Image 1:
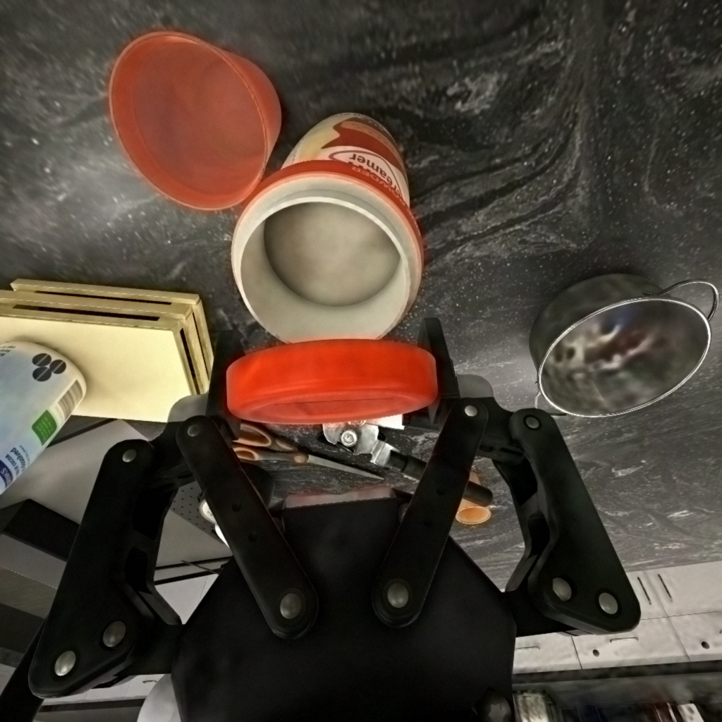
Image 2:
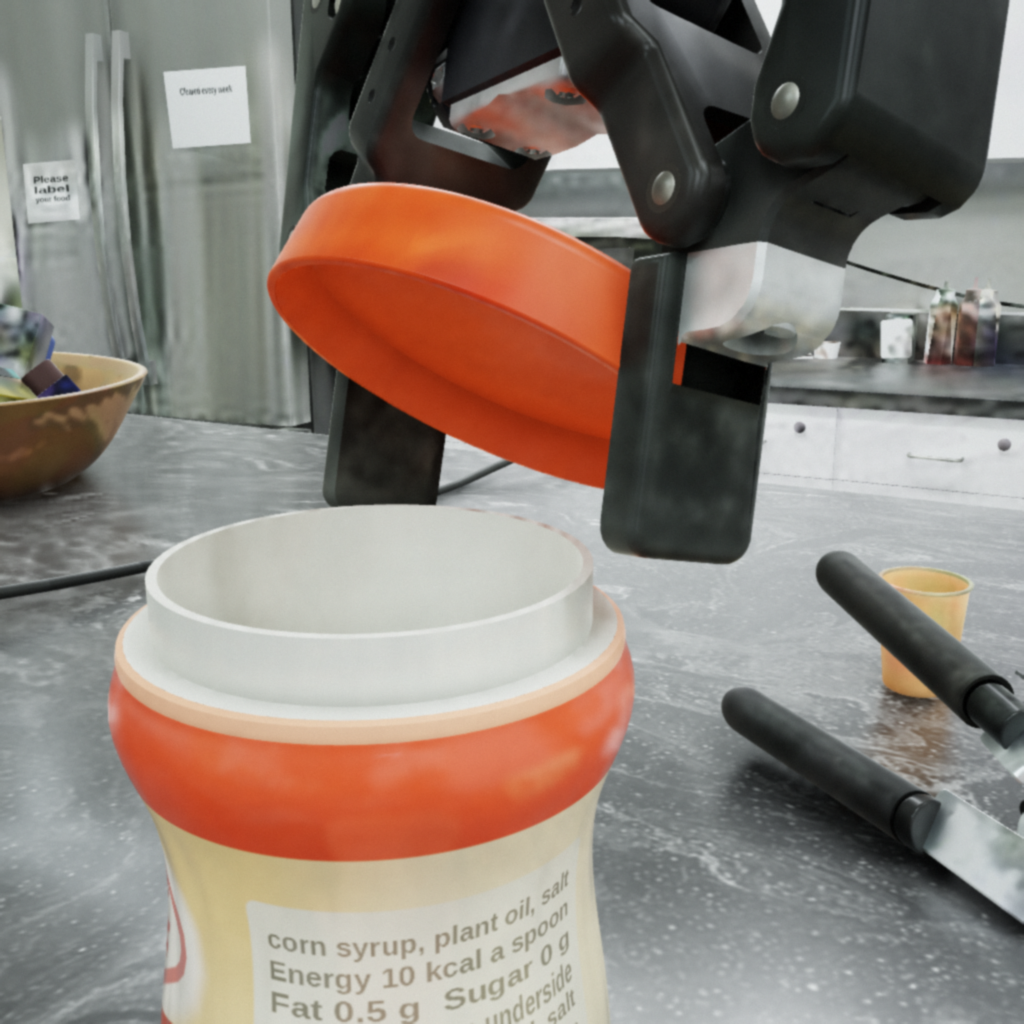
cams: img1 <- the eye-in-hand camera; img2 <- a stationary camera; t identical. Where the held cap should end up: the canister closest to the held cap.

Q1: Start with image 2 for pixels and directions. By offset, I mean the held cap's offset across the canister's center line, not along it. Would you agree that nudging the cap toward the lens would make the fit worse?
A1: No

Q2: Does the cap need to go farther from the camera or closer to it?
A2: Closer to the camera, by 16.1 mm.

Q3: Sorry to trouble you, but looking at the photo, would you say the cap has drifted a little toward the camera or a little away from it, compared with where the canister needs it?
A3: away

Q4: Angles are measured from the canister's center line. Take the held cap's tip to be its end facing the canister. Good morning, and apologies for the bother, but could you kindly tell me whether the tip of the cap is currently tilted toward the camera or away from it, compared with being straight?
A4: Toward

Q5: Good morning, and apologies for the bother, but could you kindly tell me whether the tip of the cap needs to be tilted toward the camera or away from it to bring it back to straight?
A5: Away

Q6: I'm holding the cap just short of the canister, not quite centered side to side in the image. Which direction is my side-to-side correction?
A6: Leftward.

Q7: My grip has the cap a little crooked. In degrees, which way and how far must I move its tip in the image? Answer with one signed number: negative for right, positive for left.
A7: -25°

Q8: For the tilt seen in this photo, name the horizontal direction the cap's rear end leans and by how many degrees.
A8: Right, 25°
